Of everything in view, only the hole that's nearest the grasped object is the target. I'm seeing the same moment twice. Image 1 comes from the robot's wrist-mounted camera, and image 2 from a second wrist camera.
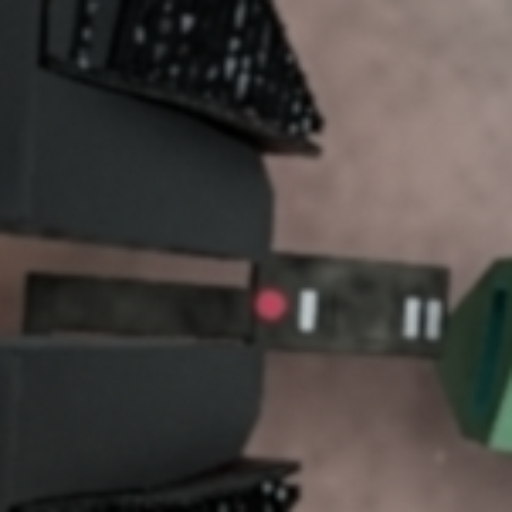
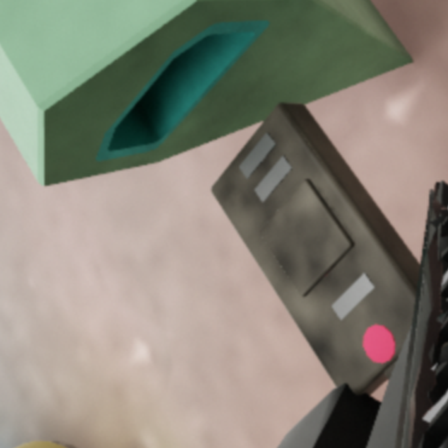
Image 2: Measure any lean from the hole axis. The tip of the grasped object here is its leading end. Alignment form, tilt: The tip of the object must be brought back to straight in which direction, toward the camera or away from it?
The tip must be brought back 10.6° toward the camera.
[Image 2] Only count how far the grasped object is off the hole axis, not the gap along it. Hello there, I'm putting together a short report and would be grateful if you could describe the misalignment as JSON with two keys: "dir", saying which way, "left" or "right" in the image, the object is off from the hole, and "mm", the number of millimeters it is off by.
{"dir": "right", "mm": 4}
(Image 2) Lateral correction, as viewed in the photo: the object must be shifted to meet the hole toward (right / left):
Left
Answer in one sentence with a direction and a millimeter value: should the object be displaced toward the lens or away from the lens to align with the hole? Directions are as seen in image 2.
It should be displaced 11 mm toward the lens.
